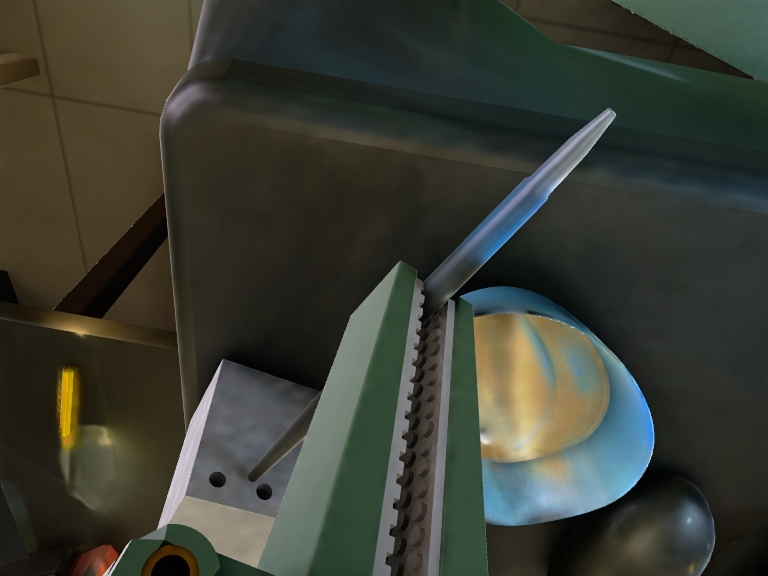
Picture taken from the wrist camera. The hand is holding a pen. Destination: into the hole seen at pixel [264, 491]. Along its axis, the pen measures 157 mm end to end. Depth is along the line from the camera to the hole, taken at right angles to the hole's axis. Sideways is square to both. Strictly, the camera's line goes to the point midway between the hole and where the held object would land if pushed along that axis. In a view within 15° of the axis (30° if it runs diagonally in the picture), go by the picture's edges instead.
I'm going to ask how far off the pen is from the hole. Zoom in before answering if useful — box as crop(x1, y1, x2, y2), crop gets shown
crop(200, 460, 300, 560)
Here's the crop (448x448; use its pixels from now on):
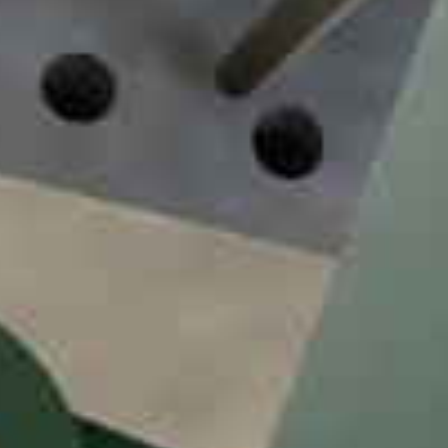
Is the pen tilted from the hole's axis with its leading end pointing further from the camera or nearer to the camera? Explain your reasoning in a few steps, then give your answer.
Leading end at (233, 78)
10 mm back along its center line: (287, 23)
If it were straight, that would be at (281, 8)
The difference has a component of 8.1 px nearer to the camera
At about 11.6 px/mm, that's 8.1 / 11.6 = 0.7 mm
Its tail end leans asin(0.7 / 10) = 4° that way, so its leading end points further from the camera
Answer: further
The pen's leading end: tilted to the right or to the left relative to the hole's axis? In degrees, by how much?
left, 6°
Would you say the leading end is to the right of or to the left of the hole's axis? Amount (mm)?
left, 6.2 mm
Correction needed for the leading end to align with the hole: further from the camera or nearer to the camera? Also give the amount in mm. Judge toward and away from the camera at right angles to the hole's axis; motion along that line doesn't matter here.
nearer, 0.7 mm
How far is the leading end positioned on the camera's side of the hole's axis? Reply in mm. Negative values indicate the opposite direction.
-0.7
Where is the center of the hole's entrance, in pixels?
(288, 142)
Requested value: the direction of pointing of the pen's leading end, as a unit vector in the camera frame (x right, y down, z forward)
[-0.54, 0.61, 0.58]
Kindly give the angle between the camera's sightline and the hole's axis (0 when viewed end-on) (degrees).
35°
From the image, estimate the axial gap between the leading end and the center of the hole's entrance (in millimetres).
1.4 mm
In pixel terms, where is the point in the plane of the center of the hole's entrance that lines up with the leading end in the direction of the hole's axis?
(226, 88)
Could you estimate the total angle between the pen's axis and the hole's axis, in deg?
7°
